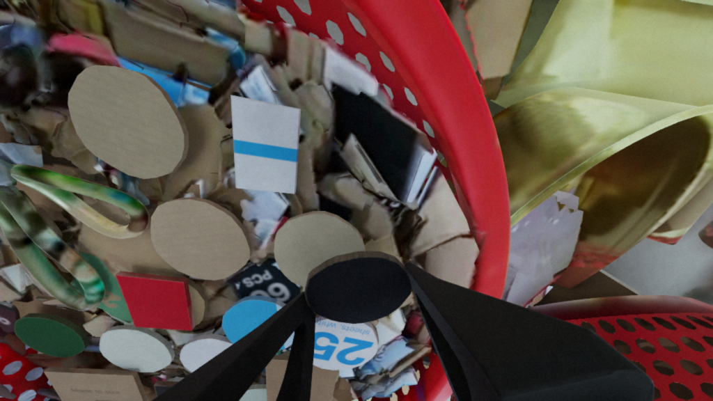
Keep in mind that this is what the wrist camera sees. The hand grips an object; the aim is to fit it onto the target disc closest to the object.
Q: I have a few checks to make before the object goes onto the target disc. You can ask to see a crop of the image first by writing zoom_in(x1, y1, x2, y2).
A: zoom_in(220, 90, 510, 380)
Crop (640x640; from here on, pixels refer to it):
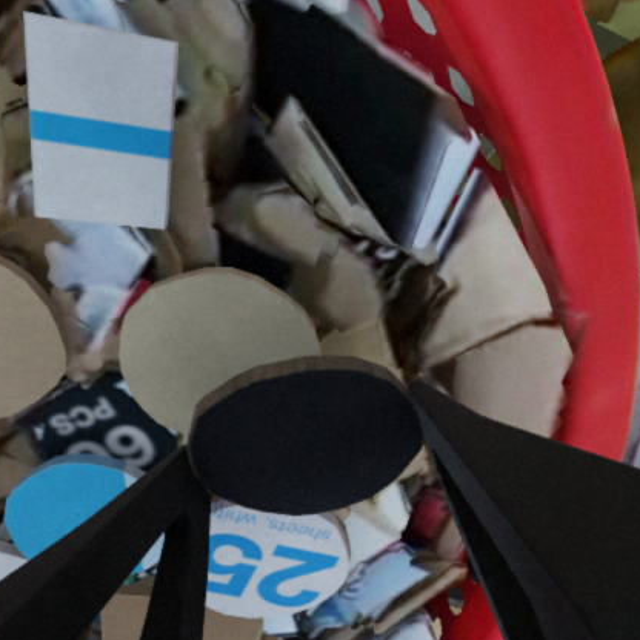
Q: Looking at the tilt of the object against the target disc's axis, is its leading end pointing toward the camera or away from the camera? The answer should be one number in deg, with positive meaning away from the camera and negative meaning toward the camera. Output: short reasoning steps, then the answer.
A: If it were straight, the object would be seen about 45° from end-on
It's seen about 54° from end-on
Its back end leans 54 - 45 = 9° away from the camera, so its leading end points toward the camera
Answer: -9
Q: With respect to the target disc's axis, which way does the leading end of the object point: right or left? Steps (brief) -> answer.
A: Leading end at [305, 436]
10 mm back along its center line: [310, 476]
If it were straight, that would be at [307, 471]
The difference has a component of 3.1 px right
At about 4.57 px/mm, that's 3.1 / 4.57 = 0.7 mm
Its back end leans asin(0.7 / 10) = 4° that way, so its leading end points left
Answer: left
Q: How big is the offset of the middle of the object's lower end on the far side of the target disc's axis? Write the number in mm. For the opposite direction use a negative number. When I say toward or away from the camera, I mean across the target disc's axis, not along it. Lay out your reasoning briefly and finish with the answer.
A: Leading end at [305, 436], target disc at [219, 364]
Gap along the axis ≈ 29.6 mm
Pushed straight on, it lands at [301, 359]
Its miss has a component of 9.9 px toward the camera
Scale that way ≈ 2.79 px/mm
Offset = 9.9 / 2.79 = 3.5 mm
Answer: -3.5
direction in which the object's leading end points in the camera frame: [-0.08, -0.51, 0.85]
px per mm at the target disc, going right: 3.4
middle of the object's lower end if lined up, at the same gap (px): [202, 442]
